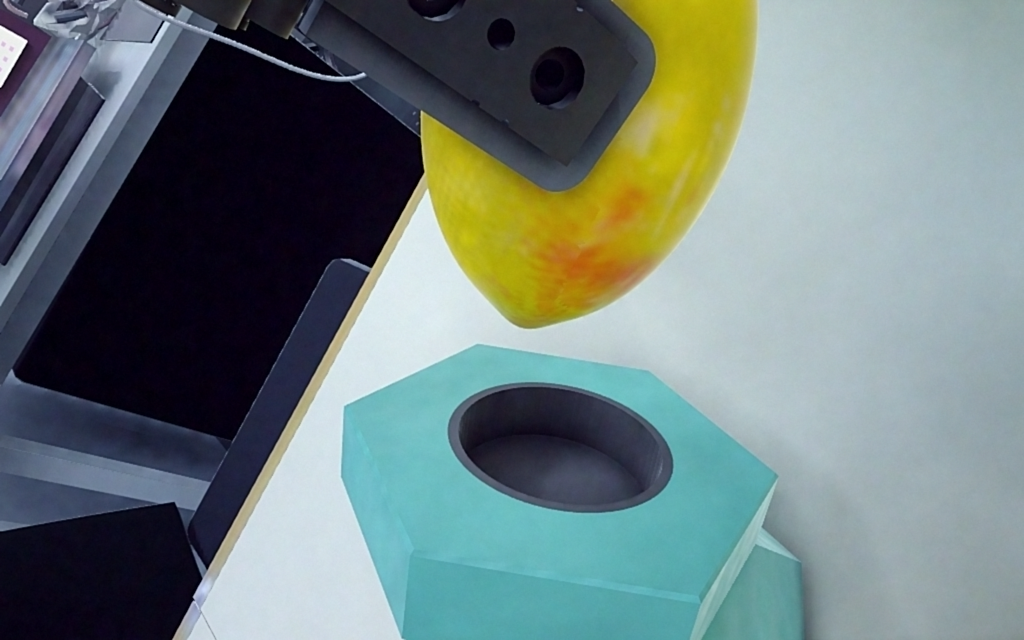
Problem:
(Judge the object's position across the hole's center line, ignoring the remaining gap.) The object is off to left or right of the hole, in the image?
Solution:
Left
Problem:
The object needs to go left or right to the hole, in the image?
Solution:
Right
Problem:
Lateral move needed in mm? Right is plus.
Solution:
9.9 mm
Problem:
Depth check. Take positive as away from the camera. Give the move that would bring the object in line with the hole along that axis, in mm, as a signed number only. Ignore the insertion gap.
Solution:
-11.4
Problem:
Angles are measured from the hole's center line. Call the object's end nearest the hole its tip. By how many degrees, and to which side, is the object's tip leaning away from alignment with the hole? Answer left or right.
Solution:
6 degrees, left
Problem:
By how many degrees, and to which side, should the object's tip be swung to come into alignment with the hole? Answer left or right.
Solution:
6 degrees, right
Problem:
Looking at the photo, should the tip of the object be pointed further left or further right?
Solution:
It should be pointed further right.
